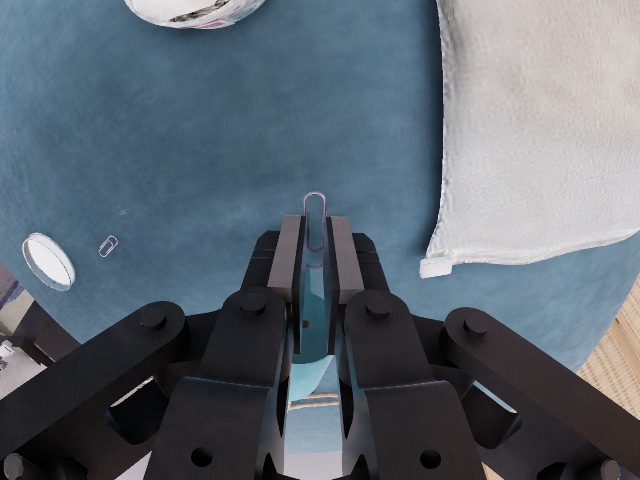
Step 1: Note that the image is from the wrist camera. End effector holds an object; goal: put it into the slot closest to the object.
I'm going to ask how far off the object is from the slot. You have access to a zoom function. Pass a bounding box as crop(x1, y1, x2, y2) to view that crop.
crop(180, 140, 370, 330)
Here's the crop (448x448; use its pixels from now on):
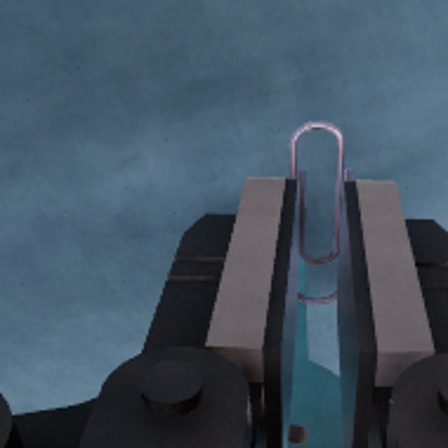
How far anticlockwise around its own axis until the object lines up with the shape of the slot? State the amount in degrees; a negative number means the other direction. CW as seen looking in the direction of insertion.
-3.8
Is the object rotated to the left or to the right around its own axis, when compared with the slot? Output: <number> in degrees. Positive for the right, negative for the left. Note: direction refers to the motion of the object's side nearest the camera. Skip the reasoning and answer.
+3.8
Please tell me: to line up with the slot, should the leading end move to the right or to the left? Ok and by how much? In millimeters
1.6 mm left
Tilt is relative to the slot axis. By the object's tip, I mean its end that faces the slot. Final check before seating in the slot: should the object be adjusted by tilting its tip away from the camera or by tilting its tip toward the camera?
It should be adjusted by tilting its tip 5.3° away from the camera.
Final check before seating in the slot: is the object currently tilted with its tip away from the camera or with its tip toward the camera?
It is tilted with its tip 5.3° toward the camera.
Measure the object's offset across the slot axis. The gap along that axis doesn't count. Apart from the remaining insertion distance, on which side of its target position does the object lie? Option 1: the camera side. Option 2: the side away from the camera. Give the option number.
2
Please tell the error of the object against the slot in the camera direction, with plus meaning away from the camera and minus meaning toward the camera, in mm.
+5.8 mm
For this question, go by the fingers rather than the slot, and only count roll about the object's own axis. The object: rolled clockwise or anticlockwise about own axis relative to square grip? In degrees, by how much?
4.7° anticlockwise
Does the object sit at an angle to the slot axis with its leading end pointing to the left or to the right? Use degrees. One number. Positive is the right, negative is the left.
+11.6
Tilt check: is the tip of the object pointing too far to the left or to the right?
right
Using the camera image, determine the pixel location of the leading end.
(317, 304)
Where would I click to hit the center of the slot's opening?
(272, 431)
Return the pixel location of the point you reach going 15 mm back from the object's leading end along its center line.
(319, 214)
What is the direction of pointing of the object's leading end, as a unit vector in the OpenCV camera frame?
[-0.03, 0.86, 0.50]
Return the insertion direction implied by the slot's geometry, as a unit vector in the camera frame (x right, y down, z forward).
[-0.21, 0.78, 0.59]
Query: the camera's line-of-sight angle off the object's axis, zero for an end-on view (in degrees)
54.2
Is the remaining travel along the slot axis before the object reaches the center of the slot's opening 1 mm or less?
no
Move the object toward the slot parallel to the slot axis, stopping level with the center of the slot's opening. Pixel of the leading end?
(288, 408)
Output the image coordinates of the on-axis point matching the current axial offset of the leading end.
(299, 327)
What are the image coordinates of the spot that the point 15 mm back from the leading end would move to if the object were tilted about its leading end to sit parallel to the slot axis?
(340, 223)
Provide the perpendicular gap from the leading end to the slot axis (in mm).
6.0
